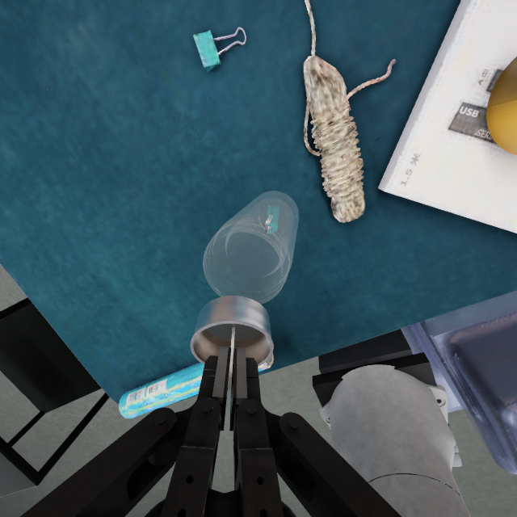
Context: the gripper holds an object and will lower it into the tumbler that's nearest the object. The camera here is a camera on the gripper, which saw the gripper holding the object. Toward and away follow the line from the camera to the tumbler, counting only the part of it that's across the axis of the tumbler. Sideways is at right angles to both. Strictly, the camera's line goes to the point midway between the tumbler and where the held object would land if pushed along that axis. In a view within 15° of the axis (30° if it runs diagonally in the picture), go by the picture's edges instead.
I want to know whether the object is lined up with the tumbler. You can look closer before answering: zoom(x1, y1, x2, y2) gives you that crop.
zoom(80, 220, 340, 480)
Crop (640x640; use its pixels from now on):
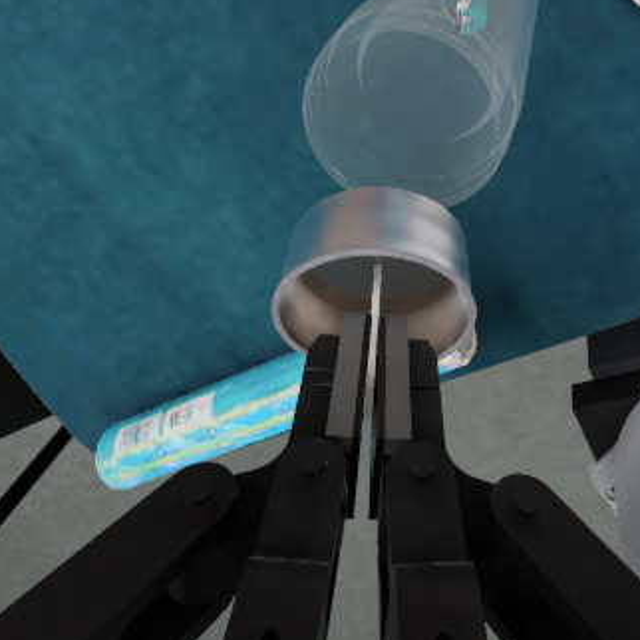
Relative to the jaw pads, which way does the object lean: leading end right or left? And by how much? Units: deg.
0°
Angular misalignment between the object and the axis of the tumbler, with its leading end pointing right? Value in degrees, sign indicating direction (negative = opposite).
-16
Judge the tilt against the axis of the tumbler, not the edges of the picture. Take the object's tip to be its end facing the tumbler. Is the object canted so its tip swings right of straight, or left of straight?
Left
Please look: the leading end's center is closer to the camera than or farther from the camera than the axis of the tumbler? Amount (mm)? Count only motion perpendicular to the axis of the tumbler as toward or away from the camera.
Farther, 26.0 mm
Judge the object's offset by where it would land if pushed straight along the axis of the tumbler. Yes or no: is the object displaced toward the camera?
No
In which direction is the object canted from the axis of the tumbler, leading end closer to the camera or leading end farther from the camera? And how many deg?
Closer, 11°
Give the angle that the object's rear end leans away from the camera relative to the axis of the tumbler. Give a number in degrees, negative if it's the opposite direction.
11
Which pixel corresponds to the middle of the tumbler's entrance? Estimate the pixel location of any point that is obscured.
(402,121)
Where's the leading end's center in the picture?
(379,248)
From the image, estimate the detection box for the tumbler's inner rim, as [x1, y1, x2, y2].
[312, 30, 496, 204]
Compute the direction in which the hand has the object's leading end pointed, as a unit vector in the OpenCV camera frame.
[-0.02, -0.60, 0.80]
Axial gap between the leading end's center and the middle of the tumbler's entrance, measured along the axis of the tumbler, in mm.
23.8 mm
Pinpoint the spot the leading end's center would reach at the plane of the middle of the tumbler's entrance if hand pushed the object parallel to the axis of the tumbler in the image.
(398,205)
